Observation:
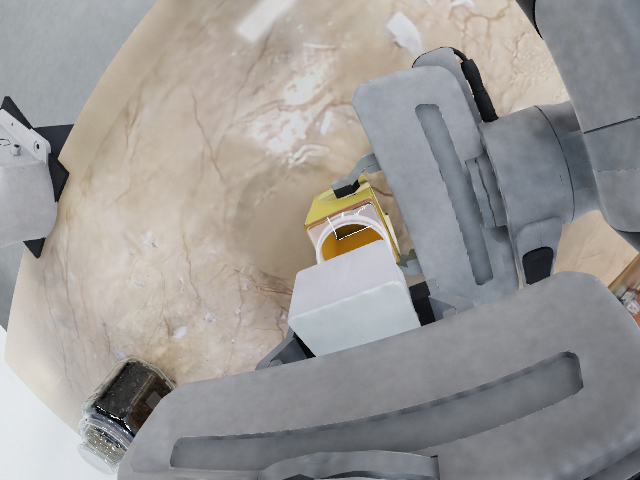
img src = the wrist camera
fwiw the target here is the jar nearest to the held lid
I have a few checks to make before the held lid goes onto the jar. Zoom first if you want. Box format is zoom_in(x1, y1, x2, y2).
zoom_in(240, 180, 430, 370)
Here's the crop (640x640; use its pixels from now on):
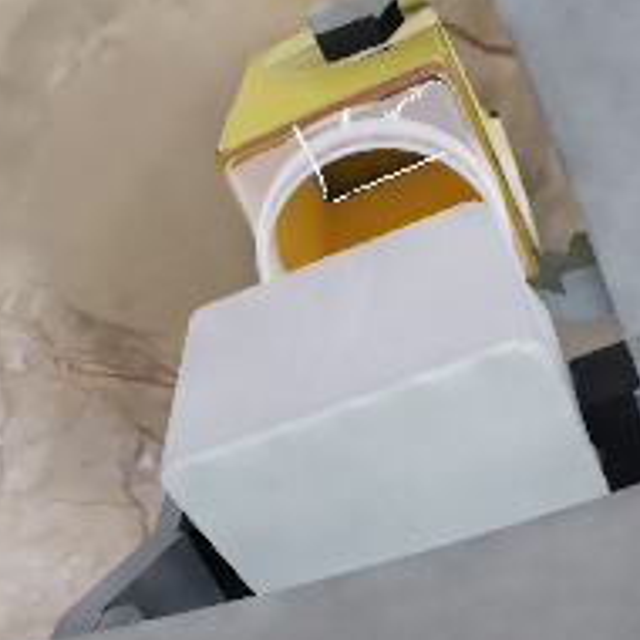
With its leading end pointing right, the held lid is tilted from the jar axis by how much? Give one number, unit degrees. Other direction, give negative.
-2
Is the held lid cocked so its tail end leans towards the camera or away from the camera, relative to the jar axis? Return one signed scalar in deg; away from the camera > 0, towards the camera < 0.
15
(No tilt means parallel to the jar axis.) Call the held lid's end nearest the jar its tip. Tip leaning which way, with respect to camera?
Toward the camera.
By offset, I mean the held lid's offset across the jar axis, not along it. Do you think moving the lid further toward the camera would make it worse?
No
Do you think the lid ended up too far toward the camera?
No
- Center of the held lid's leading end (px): (393, 367)
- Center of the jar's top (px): (384, 262)
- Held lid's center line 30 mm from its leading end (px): (411, 506)
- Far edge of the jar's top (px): (395, 373)
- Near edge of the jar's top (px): (372, 141)
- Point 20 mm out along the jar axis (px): (389, 305)
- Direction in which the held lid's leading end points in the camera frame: [0.00, -0.56, 0.83]
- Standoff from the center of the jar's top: 34.3 mm
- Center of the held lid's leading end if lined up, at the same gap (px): (392, 342)
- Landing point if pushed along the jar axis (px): (385, 284)
